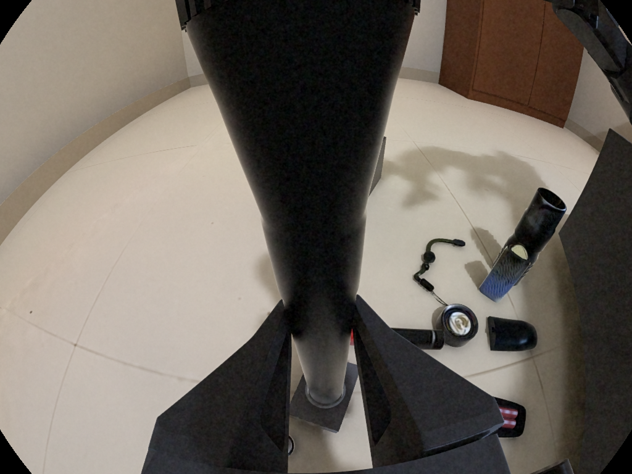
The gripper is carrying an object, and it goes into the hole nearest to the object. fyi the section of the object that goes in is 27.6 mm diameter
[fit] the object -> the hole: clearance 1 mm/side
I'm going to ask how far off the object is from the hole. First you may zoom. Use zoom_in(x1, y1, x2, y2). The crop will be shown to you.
zoom_in(280, 310, 390, 420)
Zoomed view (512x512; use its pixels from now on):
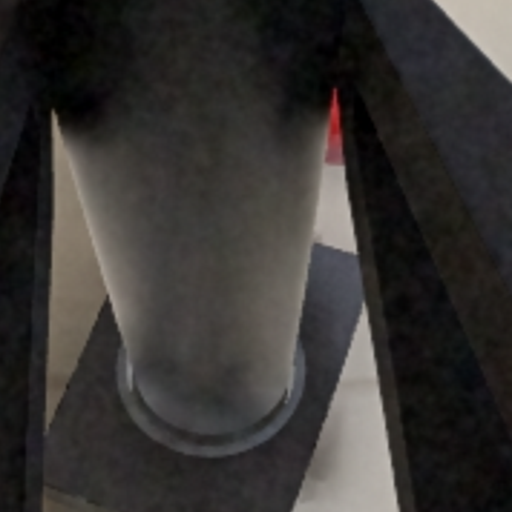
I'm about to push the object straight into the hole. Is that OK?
Not yet. Swing the object's top 2 deg right and 3 deg down in the image, pivoting on its lower end. Then push it straight in.
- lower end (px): (212,362)
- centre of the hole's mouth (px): (211,368)
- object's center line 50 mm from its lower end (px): (206,273)
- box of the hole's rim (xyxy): [127, 293, 294, 446]
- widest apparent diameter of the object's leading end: 158 px
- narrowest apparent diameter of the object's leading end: 143 px
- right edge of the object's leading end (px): (291,359)
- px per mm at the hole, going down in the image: 5.2
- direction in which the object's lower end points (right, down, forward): [0.05, 0.75, 0.66]
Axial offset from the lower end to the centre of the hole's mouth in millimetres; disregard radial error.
Hard to tell when looking along the axis: about 0 to 21 mm. A side view would help.
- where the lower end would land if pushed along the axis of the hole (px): (212,367)
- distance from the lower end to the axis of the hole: 0.4 mm
